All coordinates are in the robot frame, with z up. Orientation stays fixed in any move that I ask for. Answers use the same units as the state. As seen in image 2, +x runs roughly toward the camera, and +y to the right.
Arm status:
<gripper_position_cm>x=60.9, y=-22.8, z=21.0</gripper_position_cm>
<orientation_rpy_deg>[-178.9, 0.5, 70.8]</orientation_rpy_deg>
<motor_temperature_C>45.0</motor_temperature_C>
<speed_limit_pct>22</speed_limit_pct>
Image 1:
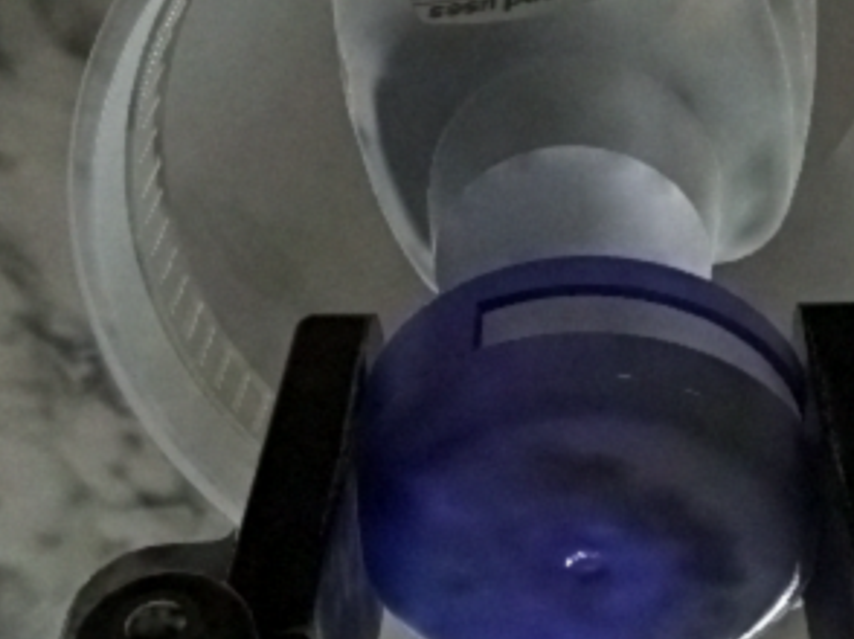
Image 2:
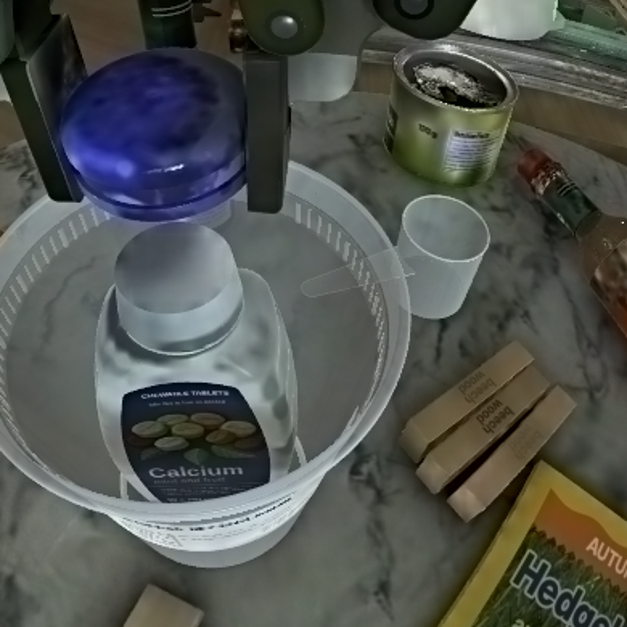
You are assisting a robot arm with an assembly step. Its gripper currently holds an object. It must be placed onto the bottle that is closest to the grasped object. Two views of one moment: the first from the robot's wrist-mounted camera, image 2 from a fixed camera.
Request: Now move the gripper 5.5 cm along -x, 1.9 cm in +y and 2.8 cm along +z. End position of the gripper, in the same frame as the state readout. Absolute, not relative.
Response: x=55.4, y=-20.9, z=23.8
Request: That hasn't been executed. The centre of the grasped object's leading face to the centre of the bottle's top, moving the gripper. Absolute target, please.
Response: x=61.2, y=-23.1, z=17.7
